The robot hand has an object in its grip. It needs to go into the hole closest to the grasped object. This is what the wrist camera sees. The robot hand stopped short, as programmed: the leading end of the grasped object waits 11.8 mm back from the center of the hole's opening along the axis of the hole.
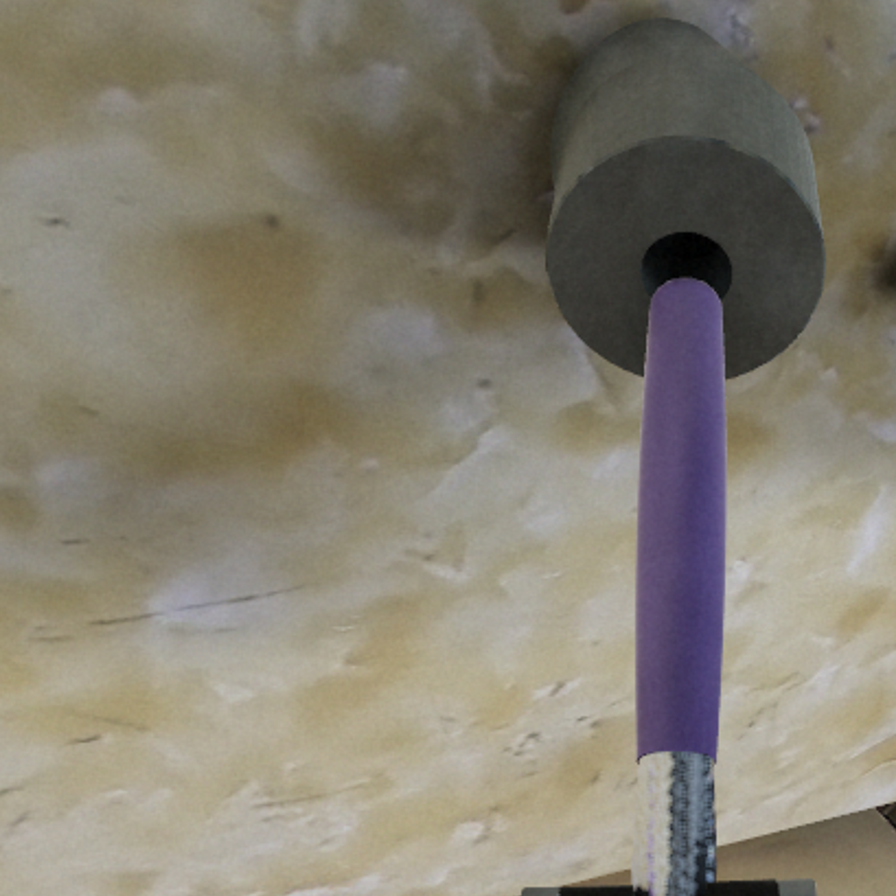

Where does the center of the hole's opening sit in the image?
(686, 273)
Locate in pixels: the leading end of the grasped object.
(686, 288)
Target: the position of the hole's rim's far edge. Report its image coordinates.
(685, 313)
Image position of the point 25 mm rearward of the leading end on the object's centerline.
(684, 404)
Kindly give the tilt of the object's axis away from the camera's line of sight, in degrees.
49
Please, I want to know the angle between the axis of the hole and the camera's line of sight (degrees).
32
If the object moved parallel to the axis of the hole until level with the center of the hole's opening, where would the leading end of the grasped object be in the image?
(687, 252)
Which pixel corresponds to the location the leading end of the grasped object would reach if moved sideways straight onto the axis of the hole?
(685, 309)
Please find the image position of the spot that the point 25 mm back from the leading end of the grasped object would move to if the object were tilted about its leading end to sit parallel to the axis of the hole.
(684, 375)
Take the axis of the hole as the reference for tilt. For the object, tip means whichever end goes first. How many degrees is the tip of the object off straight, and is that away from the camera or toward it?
16°, toward the camera
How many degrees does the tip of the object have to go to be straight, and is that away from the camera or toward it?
16°, away from the camera
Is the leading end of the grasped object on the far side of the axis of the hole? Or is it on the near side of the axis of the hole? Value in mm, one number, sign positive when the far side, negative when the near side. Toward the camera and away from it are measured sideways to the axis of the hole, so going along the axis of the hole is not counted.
-4.5
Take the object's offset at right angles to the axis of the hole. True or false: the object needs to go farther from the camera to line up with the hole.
True
